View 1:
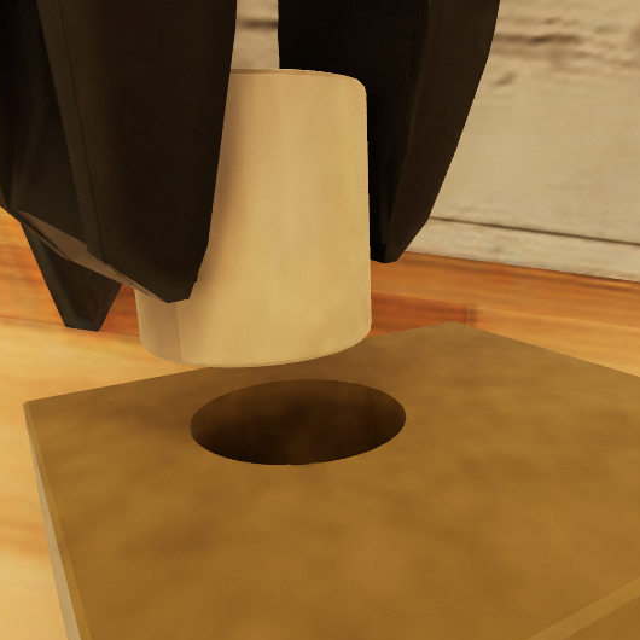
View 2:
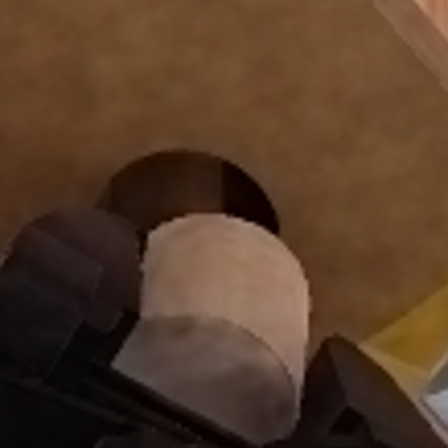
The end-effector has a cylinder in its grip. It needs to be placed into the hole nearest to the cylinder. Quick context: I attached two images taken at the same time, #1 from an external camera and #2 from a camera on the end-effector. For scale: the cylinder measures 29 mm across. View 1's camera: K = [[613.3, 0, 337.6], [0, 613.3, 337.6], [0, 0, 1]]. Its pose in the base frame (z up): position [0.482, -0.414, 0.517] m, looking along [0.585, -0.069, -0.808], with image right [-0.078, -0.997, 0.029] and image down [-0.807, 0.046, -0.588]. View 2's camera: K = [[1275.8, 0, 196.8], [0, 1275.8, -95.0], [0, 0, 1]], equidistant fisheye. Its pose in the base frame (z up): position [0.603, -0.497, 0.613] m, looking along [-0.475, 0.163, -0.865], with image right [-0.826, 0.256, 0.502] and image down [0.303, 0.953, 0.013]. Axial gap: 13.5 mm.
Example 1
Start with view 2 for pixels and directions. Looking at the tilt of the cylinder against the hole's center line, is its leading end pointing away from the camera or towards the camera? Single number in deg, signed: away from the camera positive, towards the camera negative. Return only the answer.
-0.7
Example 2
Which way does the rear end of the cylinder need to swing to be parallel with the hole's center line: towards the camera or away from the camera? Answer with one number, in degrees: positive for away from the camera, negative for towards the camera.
-0.7
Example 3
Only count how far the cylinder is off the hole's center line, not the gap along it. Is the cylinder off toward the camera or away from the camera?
away from the camera
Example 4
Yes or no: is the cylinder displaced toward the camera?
No
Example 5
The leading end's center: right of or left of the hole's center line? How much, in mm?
right, 6.7 mm
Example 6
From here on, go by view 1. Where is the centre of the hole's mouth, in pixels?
(298, 415)
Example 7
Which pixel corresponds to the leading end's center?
(259, 335)
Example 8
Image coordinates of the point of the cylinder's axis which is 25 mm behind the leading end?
(244, 131)
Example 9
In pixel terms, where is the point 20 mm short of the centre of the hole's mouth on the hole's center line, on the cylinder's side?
(292, 277)
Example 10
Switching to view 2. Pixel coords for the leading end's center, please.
(214, 296)
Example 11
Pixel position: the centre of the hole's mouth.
(185, 236)
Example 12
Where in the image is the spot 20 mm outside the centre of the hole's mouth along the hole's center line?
(167, 296)
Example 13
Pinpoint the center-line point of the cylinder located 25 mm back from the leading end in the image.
(193, 385)
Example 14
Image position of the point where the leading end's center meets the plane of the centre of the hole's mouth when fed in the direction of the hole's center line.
(223, 256)
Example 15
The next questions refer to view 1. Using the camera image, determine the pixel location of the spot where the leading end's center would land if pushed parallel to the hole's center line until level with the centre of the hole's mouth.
(265, 431)
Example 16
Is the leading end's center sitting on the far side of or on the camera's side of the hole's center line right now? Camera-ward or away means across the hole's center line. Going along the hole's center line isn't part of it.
camera's side
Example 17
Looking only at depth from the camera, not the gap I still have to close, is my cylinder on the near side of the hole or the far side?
It's on the near side.
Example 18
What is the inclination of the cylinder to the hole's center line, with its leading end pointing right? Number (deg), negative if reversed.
0.6
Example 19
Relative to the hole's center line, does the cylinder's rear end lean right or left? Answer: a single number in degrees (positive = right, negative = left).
-0.6
